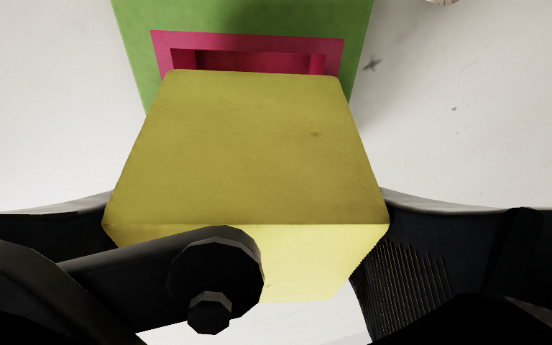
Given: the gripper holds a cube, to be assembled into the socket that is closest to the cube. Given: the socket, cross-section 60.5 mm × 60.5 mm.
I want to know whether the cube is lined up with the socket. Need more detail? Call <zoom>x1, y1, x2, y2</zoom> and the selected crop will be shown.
<zoom>110, 0, 400, 290</zoom>
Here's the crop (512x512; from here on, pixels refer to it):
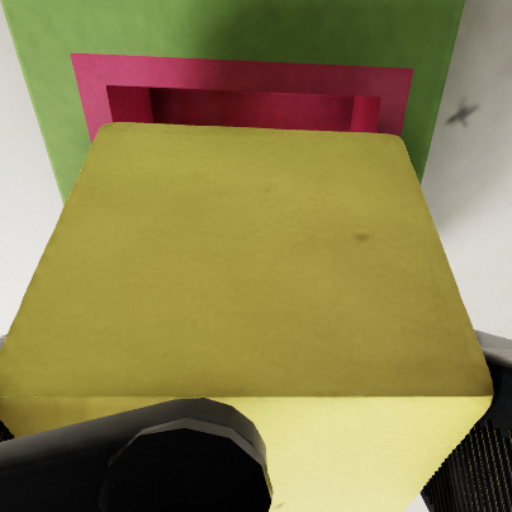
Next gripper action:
Swing the cube's back end 2° left and 8° closer to the camera, pivoting on its leading end. Shift the cube 2 mm left and 2 mm closer to the camera. Then guide it straight in.
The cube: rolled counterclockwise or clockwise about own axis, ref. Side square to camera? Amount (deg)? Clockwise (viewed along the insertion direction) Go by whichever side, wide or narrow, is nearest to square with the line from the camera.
0°
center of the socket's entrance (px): (247, 213)
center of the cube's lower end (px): (253, 240)
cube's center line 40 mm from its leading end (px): (251, 380)
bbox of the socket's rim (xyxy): [103, 85, 381, 304]
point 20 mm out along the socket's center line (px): (242, 257)
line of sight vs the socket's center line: 30°
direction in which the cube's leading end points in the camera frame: [-0.05, -0.76, 0.65]
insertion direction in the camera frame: [-0.02, -0.65, 0.76]
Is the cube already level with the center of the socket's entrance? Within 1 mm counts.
no
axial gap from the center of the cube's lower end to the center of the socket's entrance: 10 mm
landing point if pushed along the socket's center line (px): (255, 220)
